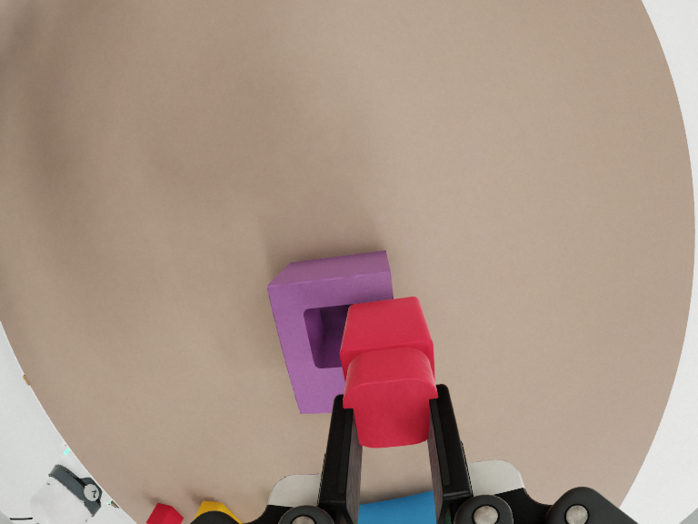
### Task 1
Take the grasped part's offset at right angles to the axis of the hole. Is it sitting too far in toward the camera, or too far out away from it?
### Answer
Too far in toward the camera
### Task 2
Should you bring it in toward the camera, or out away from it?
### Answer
Out away from it
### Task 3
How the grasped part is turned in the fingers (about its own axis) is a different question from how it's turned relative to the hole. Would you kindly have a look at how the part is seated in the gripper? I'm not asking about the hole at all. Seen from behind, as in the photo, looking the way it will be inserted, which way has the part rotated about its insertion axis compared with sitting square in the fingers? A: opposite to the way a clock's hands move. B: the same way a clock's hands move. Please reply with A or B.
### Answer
A
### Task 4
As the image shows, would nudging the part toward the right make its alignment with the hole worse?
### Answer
Yes
